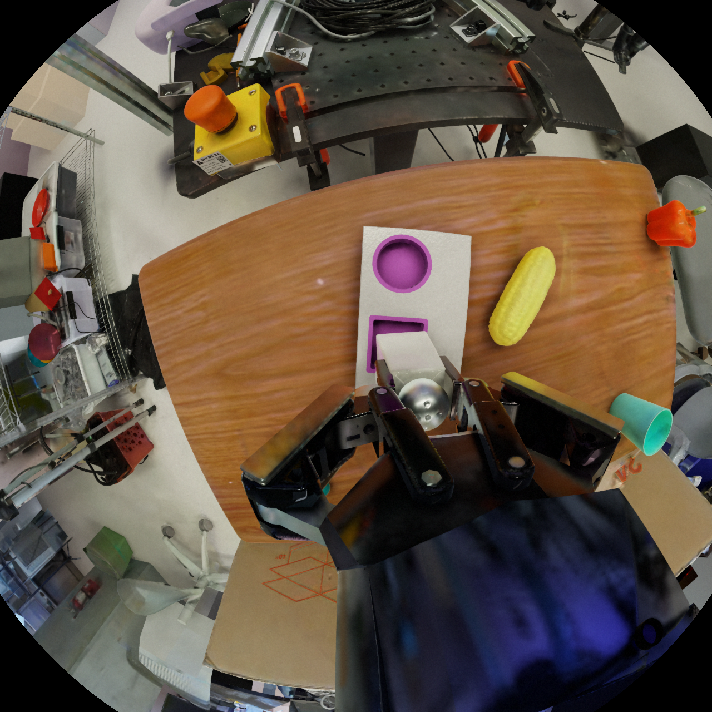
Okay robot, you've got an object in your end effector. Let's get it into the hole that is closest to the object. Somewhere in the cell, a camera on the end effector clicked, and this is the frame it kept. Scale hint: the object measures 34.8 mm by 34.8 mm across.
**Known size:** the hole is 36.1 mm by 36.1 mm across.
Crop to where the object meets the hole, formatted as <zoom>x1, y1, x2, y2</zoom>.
<zoom>330, 300, 480, 450</zoom>
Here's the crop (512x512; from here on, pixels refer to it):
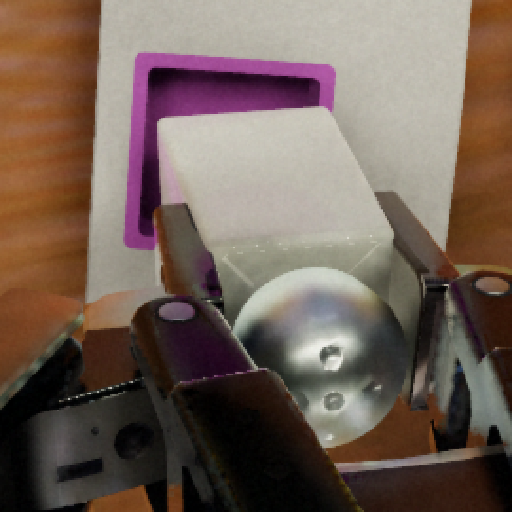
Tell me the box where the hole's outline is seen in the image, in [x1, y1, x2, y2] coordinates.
[138, 66, 321, 246]
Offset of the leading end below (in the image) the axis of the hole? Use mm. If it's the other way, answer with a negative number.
+6
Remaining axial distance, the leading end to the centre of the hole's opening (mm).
Hard to tell from nearly end-on: probably 0 to 17 mm. A look from the side would settle it.
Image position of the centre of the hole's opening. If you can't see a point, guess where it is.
x=229, y=158
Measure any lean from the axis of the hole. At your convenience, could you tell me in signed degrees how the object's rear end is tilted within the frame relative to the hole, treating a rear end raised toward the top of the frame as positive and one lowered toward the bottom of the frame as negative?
-9°
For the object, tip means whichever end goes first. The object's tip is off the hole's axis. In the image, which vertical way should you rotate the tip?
Down
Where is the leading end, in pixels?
x=245, y=192
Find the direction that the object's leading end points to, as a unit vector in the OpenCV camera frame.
[-0.01, -0.36, 0.93]
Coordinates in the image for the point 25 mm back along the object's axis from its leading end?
x=267, y=241
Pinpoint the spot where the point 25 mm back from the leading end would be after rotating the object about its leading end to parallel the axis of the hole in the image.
x=256, y=222
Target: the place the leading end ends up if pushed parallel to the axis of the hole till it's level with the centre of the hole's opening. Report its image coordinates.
x=242, y=184
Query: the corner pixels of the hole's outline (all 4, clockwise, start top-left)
x=148, y=66, x=321, y=78, x=305, y=246, x=138, y=235
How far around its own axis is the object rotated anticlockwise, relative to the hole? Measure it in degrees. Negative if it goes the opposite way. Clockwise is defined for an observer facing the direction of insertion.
+7
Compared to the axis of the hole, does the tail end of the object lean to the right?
yes
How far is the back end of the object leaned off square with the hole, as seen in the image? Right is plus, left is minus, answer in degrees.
5°
